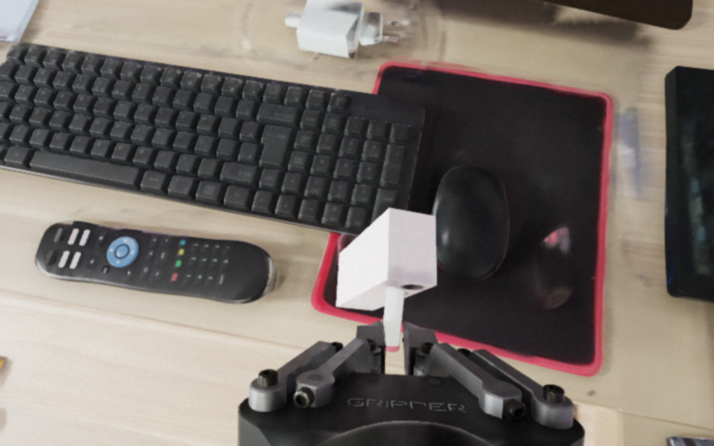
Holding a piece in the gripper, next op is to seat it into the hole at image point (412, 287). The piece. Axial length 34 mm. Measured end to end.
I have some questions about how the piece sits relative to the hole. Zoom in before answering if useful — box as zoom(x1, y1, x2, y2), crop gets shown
zoom(340, 270, 440, 370)
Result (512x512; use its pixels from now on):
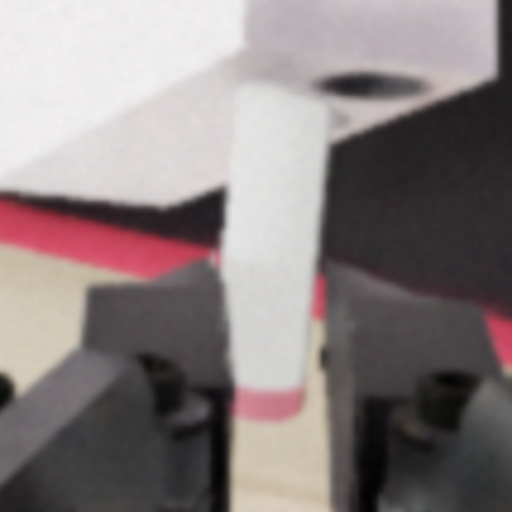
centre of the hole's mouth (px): (372, 86)
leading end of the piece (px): (286, 87)
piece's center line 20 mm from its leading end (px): (266, 279)
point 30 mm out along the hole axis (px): (372, 373)
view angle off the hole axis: 77.4°
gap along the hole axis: 1.9 mm
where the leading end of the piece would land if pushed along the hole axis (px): (286, 69)
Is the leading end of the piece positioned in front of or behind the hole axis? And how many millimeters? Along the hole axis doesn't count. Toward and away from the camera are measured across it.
Can't tell exactly from this view: probably between 14.0 mm in front and 3.0 mm in front. I'd look again from closer, or from another side.
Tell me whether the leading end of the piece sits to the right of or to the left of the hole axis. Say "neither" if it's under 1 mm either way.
left
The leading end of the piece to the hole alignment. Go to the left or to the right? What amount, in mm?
right, 9.1 mm
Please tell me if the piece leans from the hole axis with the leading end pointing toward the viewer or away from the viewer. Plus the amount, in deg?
toward, 14.8°
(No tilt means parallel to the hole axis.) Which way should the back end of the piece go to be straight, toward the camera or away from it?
Toward the camera, by 14.8°.
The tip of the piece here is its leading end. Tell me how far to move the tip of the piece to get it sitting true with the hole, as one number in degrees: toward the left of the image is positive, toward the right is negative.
5.3°
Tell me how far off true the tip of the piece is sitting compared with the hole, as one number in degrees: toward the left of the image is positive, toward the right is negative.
-5.3°
